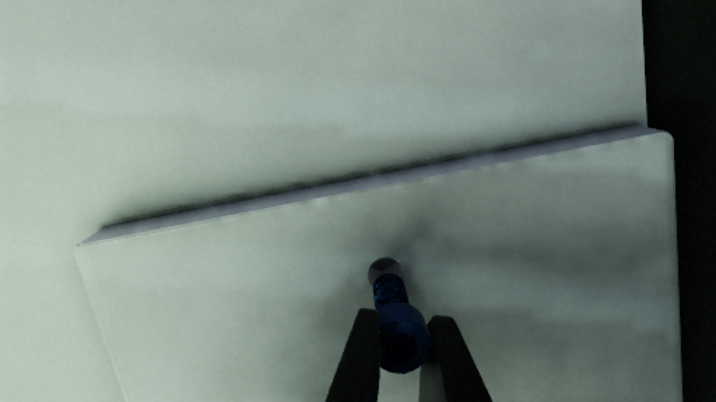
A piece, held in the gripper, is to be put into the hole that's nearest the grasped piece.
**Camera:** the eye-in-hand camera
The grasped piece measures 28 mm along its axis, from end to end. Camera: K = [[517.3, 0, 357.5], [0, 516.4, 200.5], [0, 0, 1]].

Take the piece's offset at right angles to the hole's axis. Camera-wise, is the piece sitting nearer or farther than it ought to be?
farther
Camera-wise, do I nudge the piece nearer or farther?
nearer
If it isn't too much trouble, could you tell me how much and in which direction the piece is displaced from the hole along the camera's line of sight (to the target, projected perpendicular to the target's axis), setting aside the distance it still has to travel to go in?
3.4 mm away from the camera
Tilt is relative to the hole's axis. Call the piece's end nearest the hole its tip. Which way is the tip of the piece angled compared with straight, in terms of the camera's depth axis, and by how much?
Toward the camera, 2°
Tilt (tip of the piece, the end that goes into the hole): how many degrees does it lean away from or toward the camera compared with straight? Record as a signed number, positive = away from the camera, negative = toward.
-2°
